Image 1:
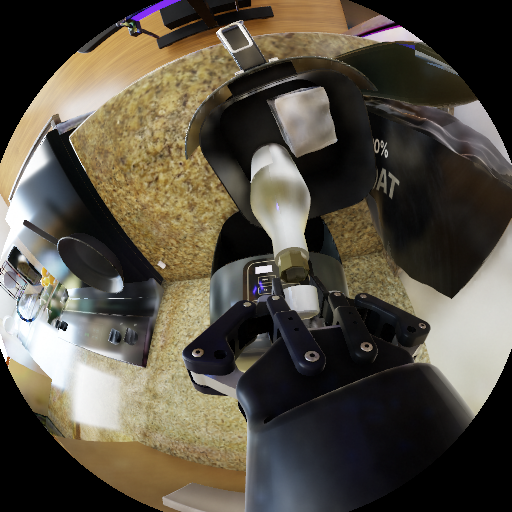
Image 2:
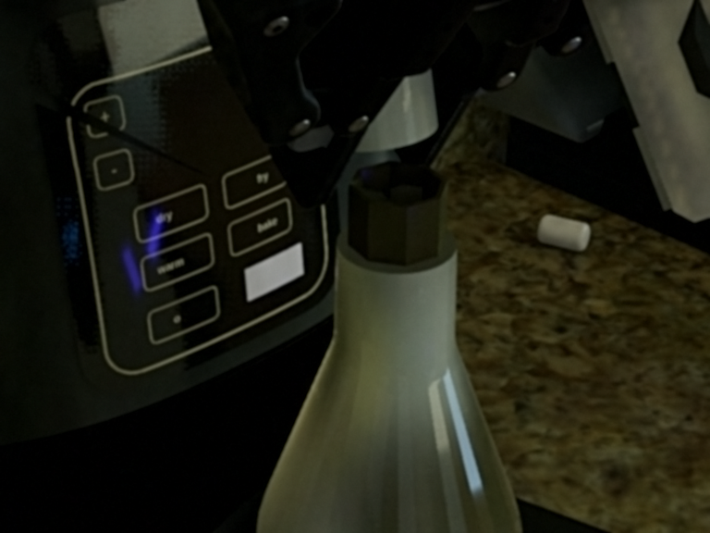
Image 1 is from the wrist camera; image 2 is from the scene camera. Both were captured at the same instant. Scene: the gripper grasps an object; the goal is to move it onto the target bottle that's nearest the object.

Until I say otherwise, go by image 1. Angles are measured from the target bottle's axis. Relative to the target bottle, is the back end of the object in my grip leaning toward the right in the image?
No
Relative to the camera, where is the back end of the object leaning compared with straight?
Away from the camera
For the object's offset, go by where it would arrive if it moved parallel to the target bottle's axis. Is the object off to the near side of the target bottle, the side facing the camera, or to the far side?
far
